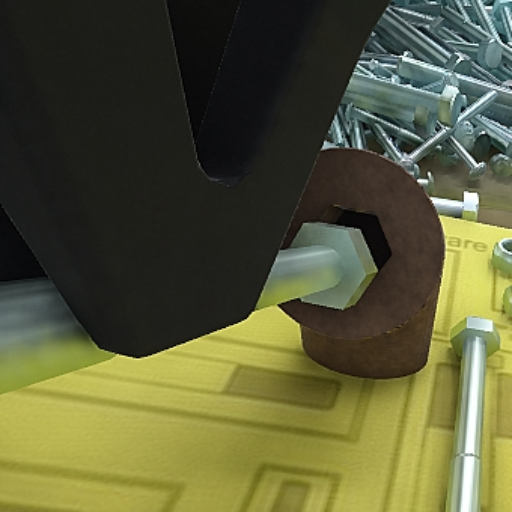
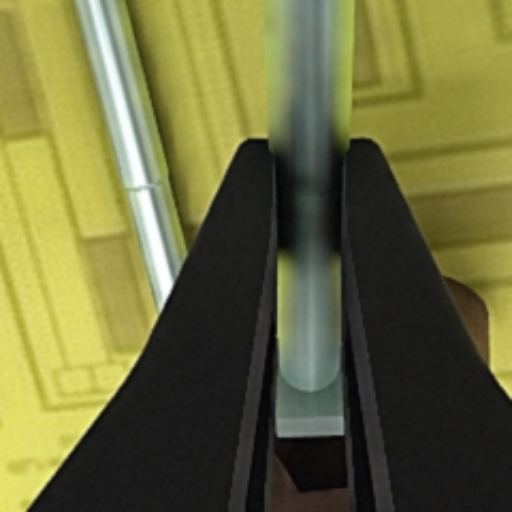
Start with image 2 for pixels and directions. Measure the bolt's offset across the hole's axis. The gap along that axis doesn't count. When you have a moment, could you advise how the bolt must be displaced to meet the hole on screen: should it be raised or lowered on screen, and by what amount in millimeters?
Lowered, 3 mm
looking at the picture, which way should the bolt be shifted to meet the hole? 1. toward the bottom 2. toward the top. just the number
1
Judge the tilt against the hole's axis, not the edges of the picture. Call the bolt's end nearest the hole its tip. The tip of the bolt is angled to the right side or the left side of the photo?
It is angled to the left side.
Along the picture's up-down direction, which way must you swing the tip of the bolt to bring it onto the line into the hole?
Upward
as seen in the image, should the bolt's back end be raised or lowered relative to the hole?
it should be lowered.
